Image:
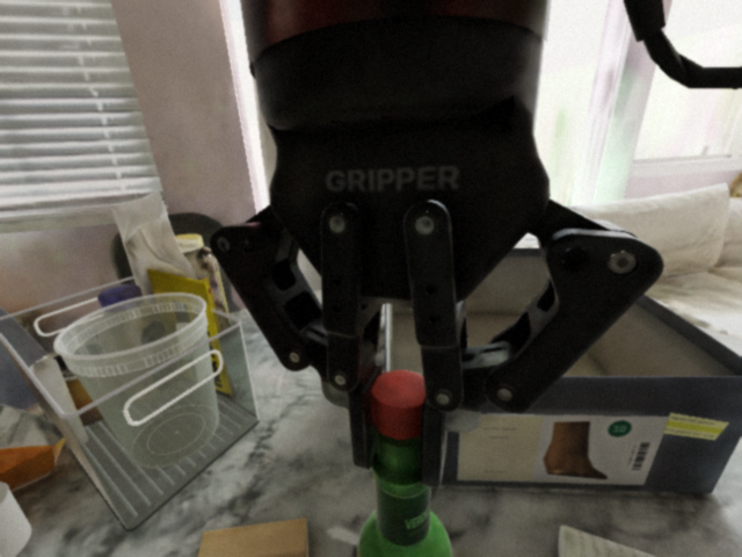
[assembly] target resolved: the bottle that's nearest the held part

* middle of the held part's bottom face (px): (401, 416)
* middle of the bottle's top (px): (402, 425)
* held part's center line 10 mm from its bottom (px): (400, 396)
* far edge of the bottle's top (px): (401, 406)
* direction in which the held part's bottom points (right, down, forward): [0.06, 0.94, 0.35]

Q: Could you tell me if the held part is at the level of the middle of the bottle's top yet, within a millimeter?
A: no
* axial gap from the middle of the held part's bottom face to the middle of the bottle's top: 4.3 mm
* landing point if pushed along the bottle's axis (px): (401, 424)
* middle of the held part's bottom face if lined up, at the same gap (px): (402, 417)
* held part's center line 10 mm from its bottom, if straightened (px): (401, 397)

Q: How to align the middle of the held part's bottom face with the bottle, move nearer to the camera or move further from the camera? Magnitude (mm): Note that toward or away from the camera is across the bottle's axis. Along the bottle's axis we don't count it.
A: 0.4 mm nearer
